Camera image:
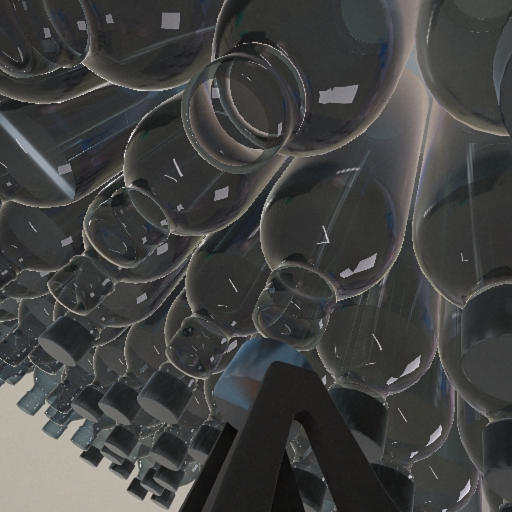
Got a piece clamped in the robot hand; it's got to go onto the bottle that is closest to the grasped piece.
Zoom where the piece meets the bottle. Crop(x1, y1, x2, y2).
crop(200, 290, 350, 440)
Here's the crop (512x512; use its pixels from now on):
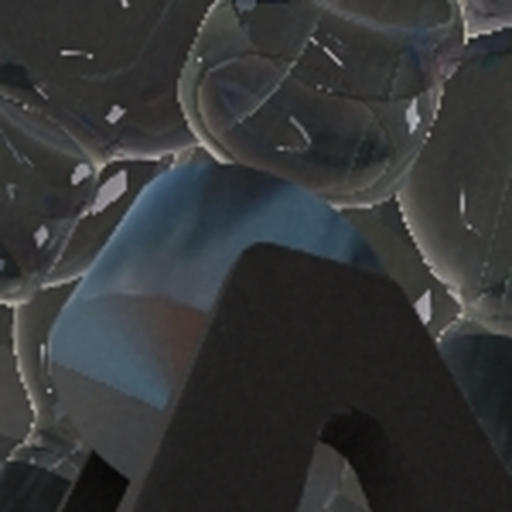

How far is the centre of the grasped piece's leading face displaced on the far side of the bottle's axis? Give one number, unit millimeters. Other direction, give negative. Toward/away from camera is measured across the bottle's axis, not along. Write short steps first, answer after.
Leading end at [258, 277], bottle at [291, 128]
Gap along the axis ≈ 11.5 mm
Pushed straight on, it lands at [297, 184]
Its miss has a component of 47.9 px further from the camera
Scale that way ≈ 5.69 px/mm
Offset = 47.9 / 5.69 = 8.4 mm
Answer: 8.4

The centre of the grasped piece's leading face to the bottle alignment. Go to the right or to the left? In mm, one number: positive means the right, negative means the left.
-2.8

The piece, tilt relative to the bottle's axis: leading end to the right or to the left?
right

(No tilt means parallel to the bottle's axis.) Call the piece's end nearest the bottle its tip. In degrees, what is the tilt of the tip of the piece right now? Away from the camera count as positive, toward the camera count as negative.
+10°
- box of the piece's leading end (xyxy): [130, 162, 399, 384]
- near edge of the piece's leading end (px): [301, 186]
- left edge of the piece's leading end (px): [132, 208]
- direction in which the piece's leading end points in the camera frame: [0.41, -0.47, 0.78]
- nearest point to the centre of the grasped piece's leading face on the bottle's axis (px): [249, 222]
